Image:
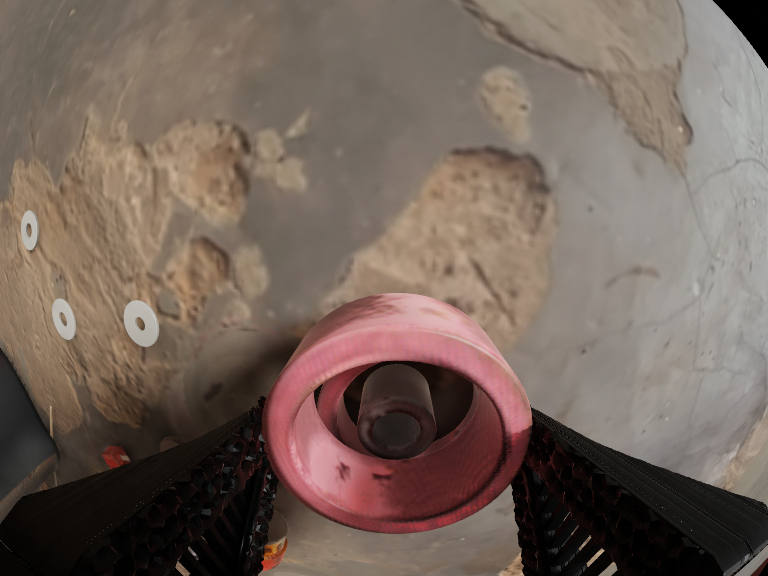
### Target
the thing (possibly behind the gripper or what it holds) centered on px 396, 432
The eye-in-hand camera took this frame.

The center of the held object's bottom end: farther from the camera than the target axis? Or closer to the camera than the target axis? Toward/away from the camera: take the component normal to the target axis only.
Closer
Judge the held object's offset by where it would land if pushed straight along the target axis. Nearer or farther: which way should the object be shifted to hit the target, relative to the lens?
Farther
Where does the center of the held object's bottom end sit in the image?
(396, 397)
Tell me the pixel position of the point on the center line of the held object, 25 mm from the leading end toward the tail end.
(396, 447)
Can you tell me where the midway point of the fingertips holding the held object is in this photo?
(396, 421)
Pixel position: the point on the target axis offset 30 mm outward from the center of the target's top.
(397, 494)
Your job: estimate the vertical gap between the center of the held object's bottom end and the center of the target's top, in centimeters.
0.26 cm
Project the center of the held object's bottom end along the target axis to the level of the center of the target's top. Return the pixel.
(396, 393)
